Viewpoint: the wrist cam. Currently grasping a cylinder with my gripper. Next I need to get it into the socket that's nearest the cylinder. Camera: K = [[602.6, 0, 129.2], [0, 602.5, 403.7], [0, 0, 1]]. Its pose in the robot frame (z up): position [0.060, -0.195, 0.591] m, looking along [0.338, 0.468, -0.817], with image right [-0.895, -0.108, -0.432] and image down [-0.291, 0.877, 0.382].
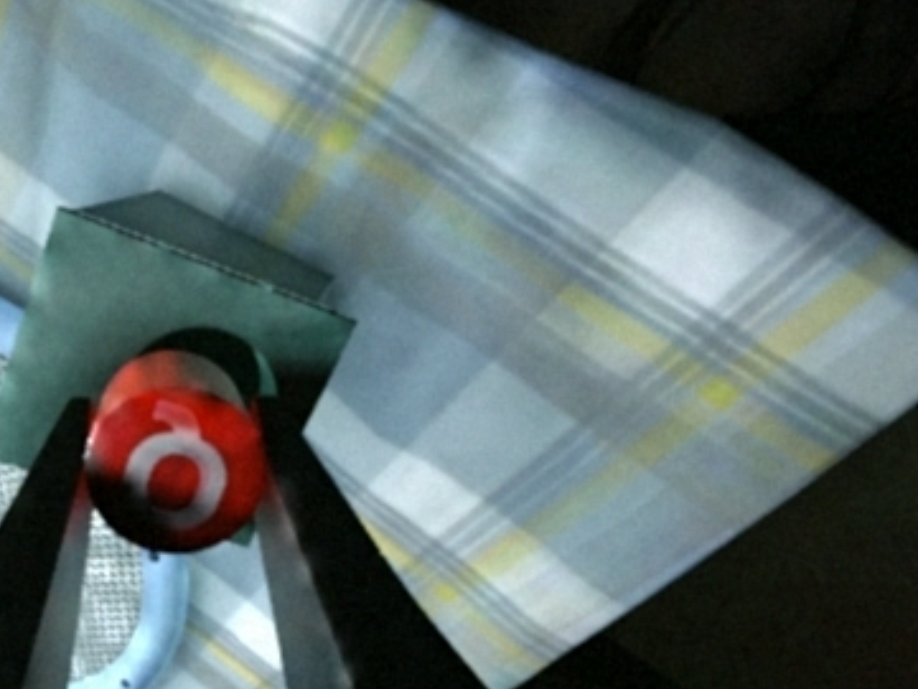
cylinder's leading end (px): [170, 419]
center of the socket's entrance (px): [197, 404]
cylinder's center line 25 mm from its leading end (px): [174, 466]
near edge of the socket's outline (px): [181, 328]
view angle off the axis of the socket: 17°
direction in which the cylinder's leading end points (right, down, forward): [0.04, -0.29, 0.96]
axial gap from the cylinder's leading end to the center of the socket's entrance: 1 mm
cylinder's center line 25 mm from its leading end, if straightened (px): [177, 466]
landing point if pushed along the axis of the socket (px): [170, 417]
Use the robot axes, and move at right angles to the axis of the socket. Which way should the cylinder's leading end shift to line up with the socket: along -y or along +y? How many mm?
-y, 3 mm
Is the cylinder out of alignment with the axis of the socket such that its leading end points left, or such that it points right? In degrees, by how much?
right, 1°
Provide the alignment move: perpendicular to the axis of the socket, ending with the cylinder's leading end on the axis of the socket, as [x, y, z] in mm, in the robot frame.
[-4.5, -3.5, -2.7]
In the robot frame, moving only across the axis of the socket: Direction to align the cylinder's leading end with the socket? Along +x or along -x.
-x
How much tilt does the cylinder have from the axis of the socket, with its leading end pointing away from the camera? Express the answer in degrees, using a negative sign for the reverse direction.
0
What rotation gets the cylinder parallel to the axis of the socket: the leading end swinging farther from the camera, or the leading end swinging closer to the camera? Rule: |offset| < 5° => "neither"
neither
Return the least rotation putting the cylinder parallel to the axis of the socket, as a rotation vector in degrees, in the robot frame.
[0, -1, 0]
